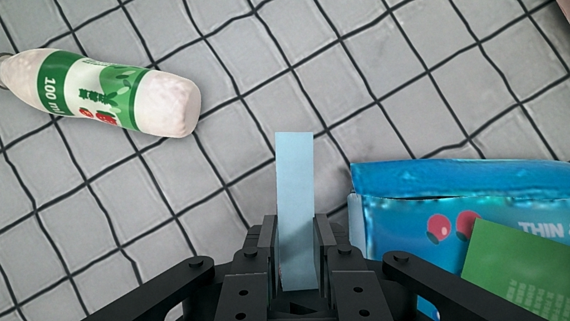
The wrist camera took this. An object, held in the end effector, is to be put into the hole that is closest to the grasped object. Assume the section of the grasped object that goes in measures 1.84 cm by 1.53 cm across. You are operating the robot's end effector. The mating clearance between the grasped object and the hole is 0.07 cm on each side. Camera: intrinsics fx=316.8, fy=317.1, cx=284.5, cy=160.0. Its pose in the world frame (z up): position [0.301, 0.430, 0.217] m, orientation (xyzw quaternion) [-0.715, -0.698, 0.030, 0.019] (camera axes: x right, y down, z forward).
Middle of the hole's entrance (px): [297, 278]
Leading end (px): [297, 280]
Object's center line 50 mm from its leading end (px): [295, 185]
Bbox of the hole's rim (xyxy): [278, 269, 317, 288]
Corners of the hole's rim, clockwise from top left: [279, 271], [315, 269], [317, 287], [278, 288]
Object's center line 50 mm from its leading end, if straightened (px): [294, 185]
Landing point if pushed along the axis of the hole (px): [298, 283]
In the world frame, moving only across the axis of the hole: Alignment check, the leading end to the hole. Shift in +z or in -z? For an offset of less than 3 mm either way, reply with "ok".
-z
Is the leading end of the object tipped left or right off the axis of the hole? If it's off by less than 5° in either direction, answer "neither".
neither
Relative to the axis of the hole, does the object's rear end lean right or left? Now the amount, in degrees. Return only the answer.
Right, 1°
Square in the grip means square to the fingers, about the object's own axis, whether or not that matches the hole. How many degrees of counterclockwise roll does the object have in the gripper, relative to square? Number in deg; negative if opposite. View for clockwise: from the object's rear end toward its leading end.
5
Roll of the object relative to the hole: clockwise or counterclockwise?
Counterclockwise
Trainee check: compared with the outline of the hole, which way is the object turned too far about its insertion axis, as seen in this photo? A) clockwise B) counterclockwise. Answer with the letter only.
B
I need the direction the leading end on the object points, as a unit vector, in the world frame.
[0.96, 0.00, -0.27]
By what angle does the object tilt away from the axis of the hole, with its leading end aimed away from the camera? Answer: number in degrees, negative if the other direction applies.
1
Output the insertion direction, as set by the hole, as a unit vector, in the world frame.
[0.97, 0.02, -0.25]
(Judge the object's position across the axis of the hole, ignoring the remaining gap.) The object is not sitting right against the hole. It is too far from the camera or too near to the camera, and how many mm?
Too near to the camera, by 4 mm.
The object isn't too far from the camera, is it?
No, it isn't.
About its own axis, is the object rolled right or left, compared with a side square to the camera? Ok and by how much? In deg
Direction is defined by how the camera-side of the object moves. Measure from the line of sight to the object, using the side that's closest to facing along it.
Right, 6°
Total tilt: 1°
